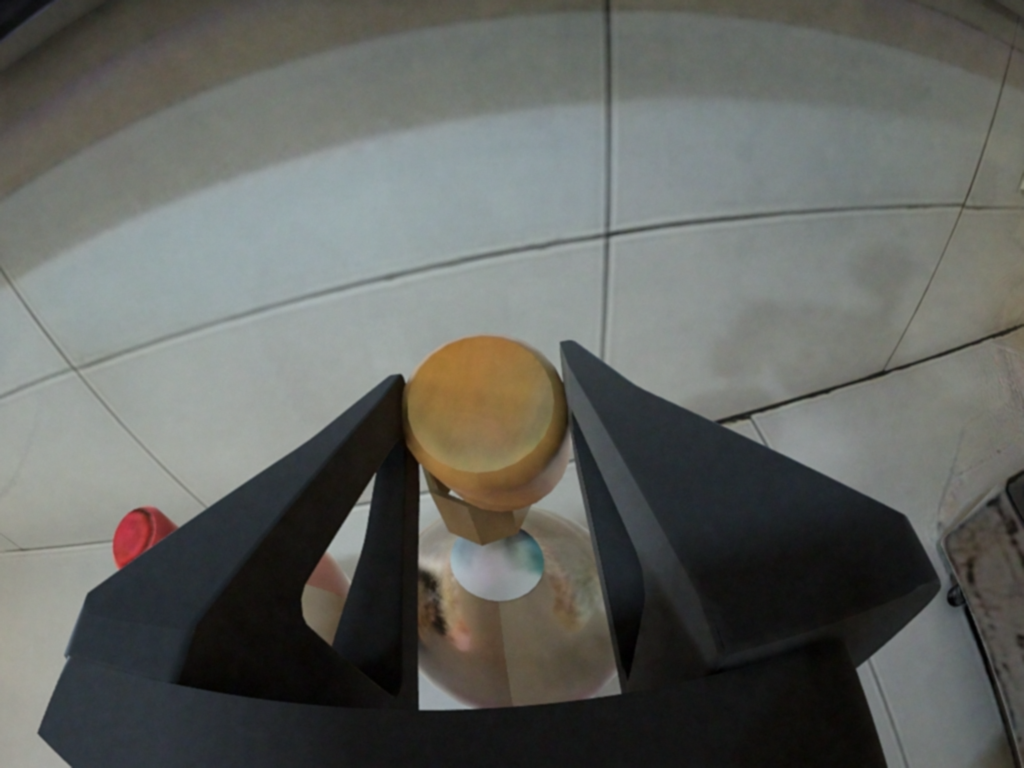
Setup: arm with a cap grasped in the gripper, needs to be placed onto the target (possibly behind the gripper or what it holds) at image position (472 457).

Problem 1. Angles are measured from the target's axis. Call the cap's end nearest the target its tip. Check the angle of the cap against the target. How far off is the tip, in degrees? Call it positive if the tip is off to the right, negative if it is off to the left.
+3°

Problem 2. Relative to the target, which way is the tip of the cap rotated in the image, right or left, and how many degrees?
Right, 3 degrees

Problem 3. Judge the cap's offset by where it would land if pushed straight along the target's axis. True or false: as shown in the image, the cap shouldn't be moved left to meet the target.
False

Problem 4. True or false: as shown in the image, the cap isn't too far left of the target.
True

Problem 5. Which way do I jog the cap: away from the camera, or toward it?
away

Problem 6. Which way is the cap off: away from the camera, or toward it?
toward

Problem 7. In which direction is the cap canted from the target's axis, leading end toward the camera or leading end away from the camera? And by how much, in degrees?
away, 16°

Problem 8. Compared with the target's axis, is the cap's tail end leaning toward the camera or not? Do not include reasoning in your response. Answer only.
yes

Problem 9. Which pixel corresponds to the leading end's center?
(501, 444)

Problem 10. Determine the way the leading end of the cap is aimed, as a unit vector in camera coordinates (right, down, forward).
[0.08, 0.41, 0.91]

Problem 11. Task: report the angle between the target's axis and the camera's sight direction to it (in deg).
34°

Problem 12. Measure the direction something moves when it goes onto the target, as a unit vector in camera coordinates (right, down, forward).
[0.09, 0.65, 0.75]

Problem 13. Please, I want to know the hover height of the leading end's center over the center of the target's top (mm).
8 mm

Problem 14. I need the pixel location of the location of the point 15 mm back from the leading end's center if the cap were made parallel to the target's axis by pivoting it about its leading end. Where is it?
(494, 406)
